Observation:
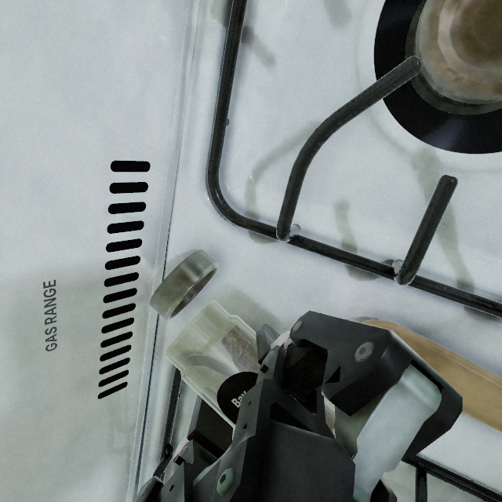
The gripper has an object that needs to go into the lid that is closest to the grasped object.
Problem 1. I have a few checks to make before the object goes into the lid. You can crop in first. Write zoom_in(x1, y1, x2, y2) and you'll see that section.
zoom_in(70, 250, 260, 440)
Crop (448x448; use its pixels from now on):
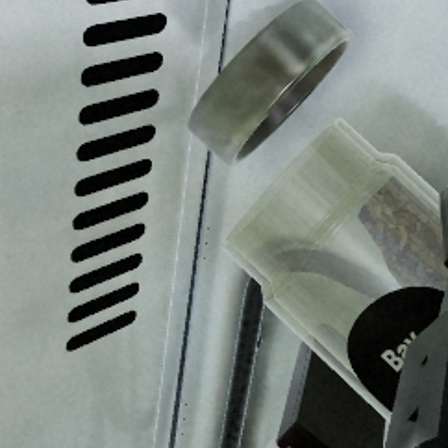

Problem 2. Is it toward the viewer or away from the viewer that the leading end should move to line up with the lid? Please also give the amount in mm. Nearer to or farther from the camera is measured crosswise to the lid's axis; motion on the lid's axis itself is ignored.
Hard to tell from this view: somewhere between 4.0 mm away and 21.0 mm away. I'd look again from closer, or from another side.
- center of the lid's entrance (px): (293, 100)
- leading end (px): (282, 180)
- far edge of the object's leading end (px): (288, 181)
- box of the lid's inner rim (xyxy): [236, 41, 347, 160]
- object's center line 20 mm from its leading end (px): (348, 241)
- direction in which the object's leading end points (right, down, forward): [-0.75, -0.66, 0.09]
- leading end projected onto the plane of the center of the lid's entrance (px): (244, 145)
